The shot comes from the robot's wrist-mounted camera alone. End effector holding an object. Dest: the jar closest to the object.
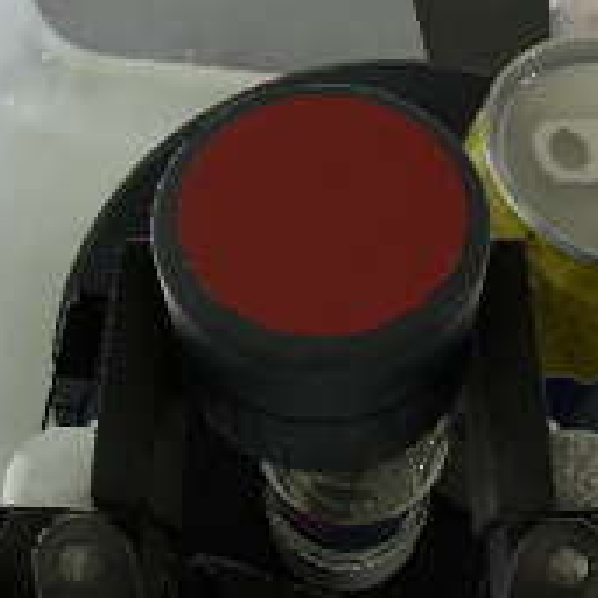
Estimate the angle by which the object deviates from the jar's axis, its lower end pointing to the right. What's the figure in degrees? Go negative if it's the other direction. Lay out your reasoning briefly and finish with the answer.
Lower end at (324, 334)
30 mm back along its center line: (321, 222)
If it were straight, that would be at (322, 224)
The difference has a component of 1.3 px to the left
At about 8.31 px/mm, that's 1.3 / 8.31 = 0.2 mm
Its upper end leans asin(0.2 / 30) = 0° that way
Answer: 0
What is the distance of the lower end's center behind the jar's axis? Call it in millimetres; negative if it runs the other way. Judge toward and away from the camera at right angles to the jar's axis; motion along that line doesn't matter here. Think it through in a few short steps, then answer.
Lower end at (324, 334), jar at (353, 405)
Gap along the axis ≈ 42.0 mm
Pushed straight on, it lands at (326, 428)
Its miss has a component of 23.4 px toward the viewer
Scale that way ≈ 4.78 px/mm
Offset = 23.4 / 4.78 = 4.9 mm
Answer: -4.9
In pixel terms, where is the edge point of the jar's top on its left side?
(268, 403)
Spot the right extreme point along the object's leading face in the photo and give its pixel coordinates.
(471, 336)
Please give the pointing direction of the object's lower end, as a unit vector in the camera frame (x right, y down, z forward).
[-0.01, 0.56, 0.83]
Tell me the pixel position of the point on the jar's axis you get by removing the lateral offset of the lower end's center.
(359, 306)
